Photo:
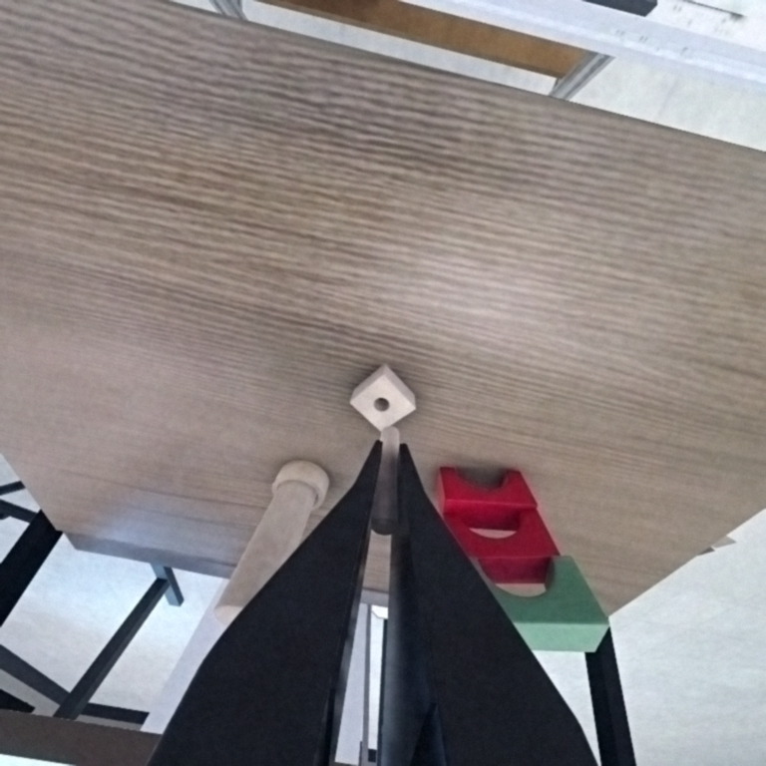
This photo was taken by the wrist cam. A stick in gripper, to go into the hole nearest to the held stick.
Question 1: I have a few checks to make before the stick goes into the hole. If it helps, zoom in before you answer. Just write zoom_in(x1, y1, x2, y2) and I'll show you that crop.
zoom_in(330, 380, 460, 510)
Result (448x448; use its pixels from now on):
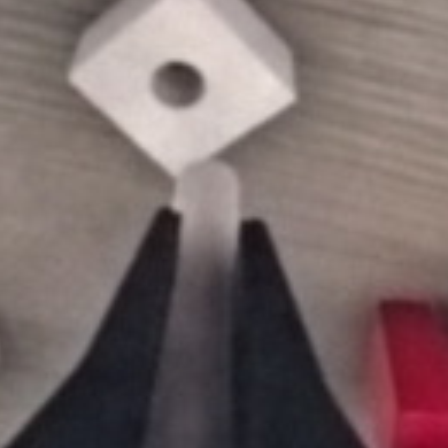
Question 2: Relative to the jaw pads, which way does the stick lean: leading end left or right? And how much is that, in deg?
0 degrees
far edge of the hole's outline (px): [175, 109]
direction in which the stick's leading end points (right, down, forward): [0.07, -0.45, 0.89]
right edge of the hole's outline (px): [204, 89]
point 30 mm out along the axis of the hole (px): [161, 199]
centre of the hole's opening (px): [177, 86]
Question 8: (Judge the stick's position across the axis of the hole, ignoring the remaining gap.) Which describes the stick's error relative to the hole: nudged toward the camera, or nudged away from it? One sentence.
It's nudged toward the camera.
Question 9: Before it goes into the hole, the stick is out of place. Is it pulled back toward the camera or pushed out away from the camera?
Pulled back
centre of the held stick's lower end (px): [207, 182]
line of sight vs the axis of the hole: 33 degrees
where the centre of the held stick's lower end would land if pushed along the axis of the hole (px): [214, 79]
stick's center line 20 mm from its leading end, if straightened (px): [200, 286]
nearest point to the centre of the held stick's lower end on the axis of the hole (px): [162, 190]
